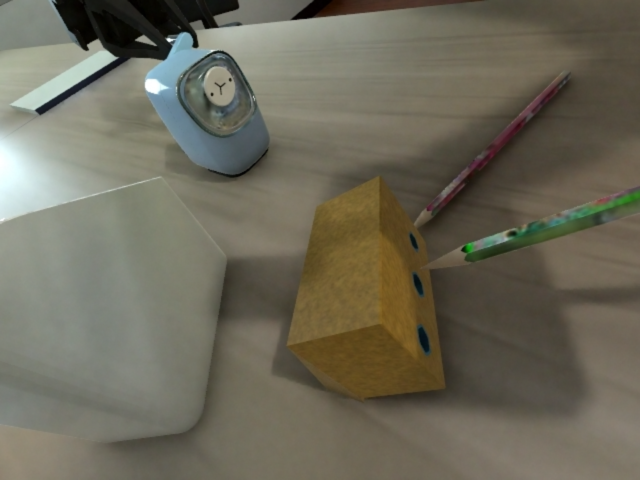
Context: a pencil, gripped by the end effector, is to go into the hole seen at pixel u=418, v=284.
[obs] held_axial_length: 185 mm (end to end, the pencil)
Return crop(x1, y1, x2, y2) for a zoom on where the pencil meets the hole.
crop(380, 200, 540, 360)
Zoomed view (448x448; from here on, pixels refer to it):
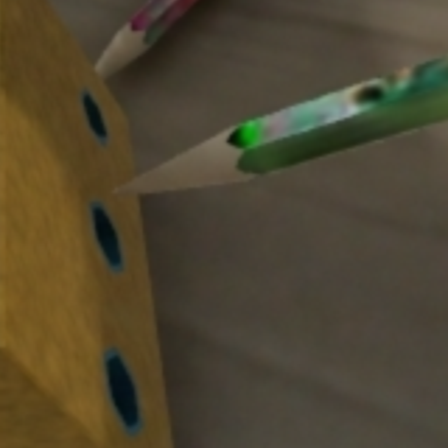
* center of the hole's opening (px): [107, 236]
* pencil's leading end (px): [114, 193]
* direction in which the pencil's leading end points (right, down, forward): [-0.70, 0.34, 0.63]
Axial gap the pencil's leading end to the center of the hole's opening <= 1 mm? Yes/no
no
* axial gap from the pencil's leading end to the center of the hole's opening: 5 mm
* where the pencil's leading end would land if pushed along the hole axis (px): [80, 204]
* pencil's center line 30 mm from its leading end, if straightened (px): [343, 122]
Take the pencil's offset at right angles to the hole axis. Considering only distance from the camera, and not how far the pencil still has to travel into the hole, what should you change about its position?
Move it farther from the camera
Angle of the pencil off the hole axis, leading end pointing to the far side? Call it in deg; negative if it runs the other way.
10
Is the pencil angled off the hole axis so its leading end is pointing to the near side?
no
